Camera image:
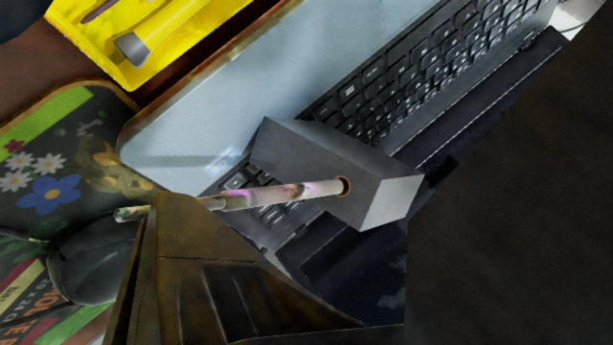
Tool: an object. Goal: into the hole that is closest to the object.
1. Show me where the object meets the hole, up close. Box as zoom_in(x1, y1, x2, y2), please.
zoom_in(290, 130, 390, 230)
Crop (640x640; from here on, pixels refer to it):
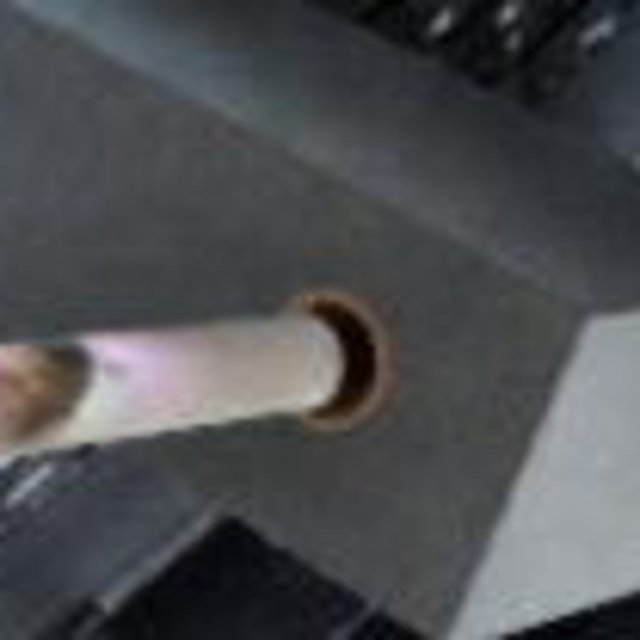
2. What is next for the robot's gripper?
Shift the object 5.7 mm further from the camera. Then guide it straight in.
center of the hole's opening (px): (325, 360)
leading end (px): (309, 360)
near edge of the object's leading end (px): (350, 354)
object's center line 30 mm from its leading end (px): (64, 392)
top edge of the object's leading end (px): (302, 313)
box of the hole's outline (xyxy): [274, 301, 377, 418]
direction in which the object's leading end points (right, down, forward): [0.55, -0.04, 0.83]
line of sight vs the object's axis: 30 degrees
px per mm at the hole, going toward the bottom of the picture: 13.5
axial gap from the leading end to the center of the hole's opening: 12.1 mm
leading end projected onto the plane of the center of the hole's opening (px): (392, 348)
